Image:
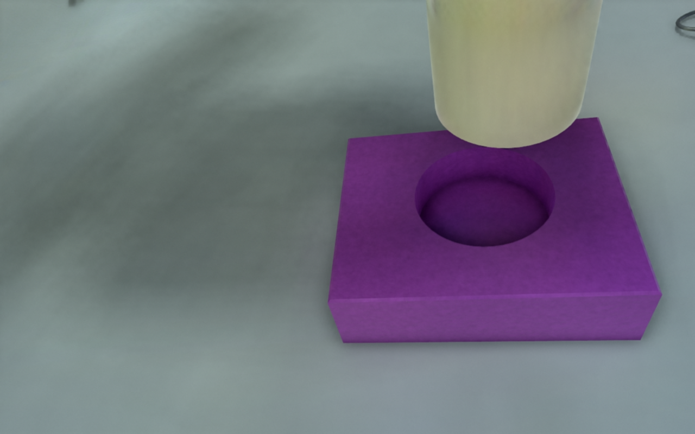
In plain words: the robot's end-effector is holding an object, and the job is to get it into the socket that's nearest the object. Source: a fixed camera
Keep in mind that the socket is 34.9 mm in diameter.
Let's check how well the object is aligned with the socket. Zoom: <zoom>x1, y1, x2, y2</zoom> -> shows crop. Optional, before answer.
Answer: <zoom>330, 0, 690, 360</zoom>
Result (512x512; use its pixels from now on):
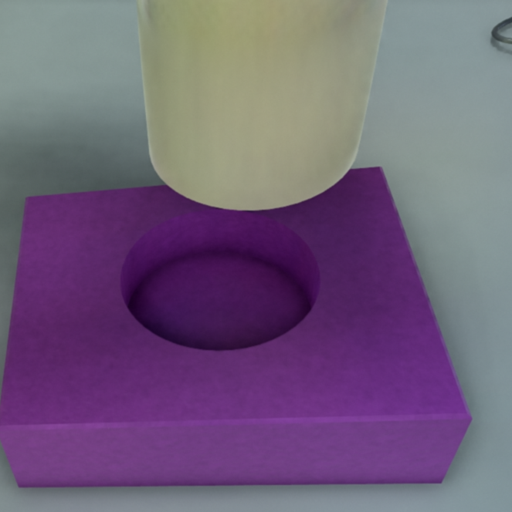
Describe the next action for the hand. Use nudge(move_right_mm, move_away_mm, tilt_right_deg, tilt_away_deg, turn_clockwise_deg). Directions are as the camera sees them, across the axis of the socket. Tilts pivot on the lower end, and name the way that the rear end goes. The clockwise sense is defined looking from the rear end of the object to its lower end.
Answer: nudge(-4.7, -2.9, 0, 0, 0)
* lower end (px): [249, 155]
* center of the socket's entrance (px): [216, 274]
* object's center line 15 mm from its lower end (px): [254, 71]
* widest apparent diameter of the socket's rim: 199 px
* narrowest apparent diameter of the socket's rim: 141 px
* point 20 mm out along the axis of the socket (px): [218, 189]
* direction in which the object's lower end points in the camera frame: [0.18, 0.65, 0.74]
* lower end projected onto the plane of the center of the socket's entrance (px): [244, 263]
